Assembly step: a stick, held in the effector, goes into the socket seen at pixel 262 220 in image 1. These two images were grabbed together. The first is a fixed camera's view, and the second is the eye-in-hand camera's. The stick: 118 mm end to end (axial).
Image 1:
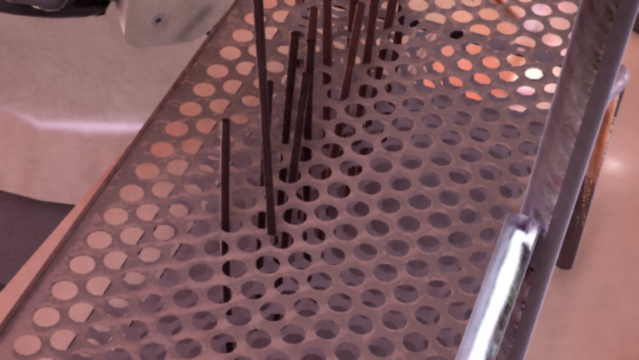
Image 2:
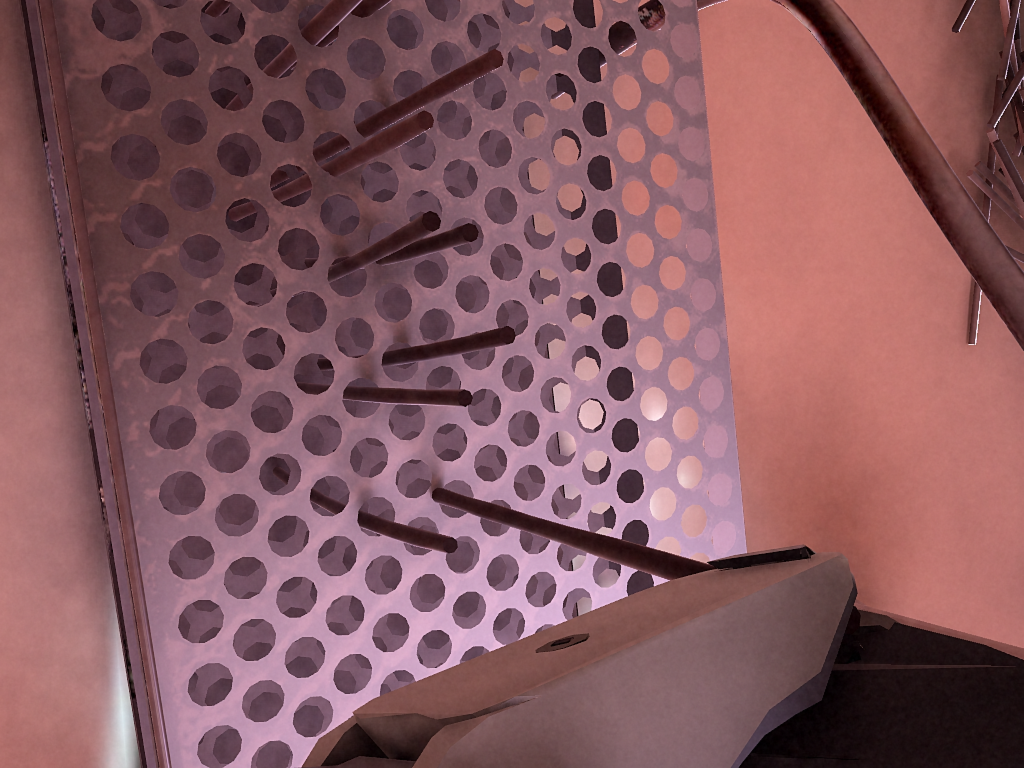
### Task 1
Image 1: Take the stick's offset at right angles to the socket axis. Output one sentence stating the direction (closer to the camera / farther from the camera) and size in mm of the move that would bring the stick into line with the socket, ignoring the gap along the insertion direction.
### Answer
Move it 5.8 mm farther from the camera.
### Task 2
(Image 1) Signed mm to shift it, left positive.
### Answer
3.2 mm
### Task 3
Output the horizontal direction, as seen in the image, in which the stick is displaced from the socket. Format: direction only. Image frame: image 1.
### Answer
right
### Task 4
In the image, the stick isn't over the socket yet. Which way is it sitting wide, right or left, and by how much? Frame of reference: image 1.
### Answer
Right, 3.2 mm
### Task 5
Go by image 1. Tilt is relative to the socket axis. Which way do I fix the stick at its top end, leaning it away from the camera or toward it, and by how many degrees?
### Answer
Toward the camera, 5°
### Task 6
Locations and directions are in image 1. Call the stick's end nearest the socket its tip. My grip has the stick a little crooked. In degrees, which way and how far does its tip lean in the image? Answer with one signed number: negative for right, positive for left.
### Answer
-5°
